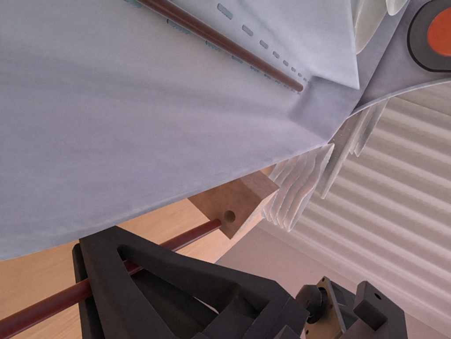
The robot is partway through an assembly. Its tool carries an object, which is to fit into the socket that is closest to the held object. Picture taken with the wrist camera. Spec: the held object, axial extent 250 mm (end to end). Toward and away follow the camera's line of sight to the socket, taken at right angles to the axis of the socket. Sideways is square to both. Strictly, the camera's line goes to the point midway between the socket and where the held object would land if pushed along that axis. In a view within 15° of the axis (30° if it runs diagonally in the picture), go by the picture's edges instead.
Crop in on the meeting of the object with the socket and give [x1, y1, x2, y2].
[170, 170, 270, 270]
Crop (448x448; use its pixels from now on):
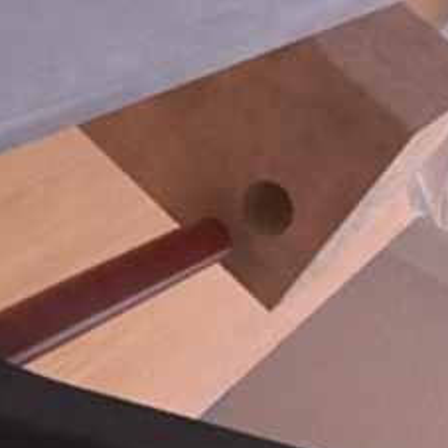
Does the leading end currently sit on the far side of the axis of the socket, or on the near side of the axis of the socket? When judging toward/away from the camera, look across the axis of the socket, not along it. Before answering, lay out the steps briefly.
Leading end at (210, 238), socket at (267, 208)
Gap along the axis ≈ 2.4 mm
Pushed straight in, it lands at (218, 233)
Its miss has a component of 54.9 px to the far side
Scale that way ≈ 6.17 px/mm
Offset = 54.9 / 6.17 = 8.9 mm
=> far side
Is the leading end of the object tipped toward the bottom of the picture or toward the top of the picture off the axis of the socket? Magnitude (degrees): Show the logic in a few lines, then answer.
Leading end at (210, 238)
30 mm back along its center line: (89, 299)
If it were straight, that would be at (95, 312)
The difference has a component of 14.5 px toward the top of the picture
At about 8.49 px/mm, that's 14.5 / 8.49 = 1.7 mm
Its tail end leans asin(1.7 / 30) = 3° that way, so its leading end points toward the bottom of the picture
=> down, 3°
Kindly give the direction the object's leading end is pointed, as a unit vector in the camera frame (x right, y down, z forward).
[0.46, -0.08, 0.89]
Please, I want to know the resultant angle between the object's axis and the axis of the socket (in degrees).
3°
